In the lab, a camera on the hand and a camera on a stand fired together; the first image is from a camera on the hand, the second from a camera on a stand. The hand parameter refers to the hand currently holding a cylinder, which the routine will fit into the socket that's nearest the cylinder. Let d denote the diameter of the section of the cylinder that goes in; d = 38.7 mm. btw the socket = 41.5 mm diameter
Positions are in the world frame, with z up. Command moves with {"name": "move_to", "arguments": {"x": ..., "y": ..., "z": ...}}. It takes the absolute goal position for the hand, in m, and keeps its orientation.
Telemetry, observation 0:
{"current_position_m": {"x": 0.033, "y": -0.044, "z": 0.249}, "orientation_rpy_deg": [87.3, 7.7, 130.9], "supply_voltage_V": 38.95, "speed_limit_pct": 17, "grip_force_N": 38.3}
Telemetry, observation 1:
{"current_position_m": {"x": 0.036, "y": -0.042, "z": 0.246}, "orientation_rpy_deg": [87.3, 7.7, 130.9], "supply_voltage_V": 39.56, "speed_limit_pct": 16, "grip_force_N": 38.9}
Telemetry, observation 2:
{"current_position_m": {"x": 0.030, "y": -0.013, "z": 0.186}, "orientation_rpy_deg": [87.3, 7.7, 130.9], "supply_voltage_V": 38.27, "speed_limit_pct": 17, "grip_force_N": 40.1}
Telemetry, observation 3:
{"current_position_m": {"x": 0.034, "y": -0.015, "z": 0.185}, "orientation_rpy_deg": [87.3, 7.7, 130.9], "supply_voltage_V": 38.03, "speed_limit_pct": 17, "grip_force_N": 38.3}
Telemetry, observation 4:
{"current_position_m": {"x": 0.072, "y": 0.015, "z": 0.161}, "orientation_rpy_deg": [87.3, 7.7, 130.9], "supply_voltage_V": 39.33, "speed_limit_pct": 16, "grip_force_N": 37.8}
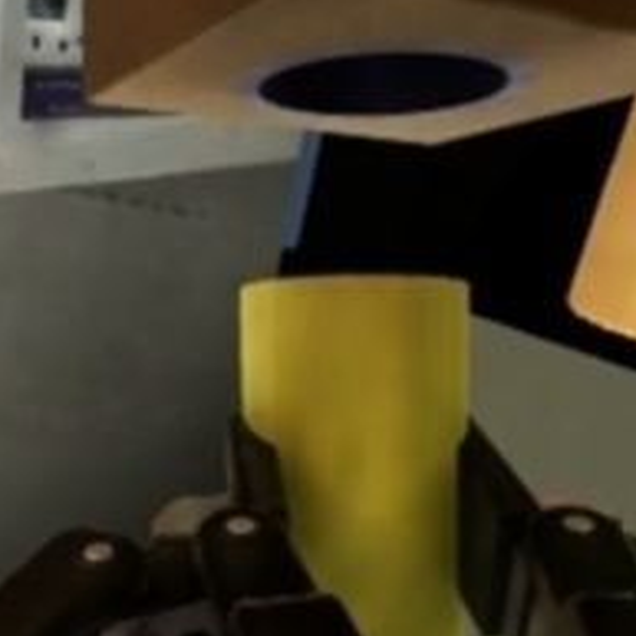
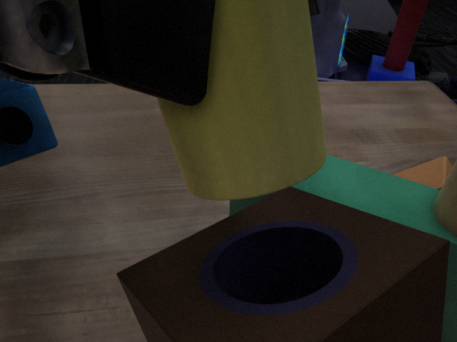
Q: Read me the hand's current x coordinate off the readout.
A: 0.072
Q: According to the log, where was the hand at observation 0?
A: {"x": 0.033, "y": -0.044, "z": 0.249}
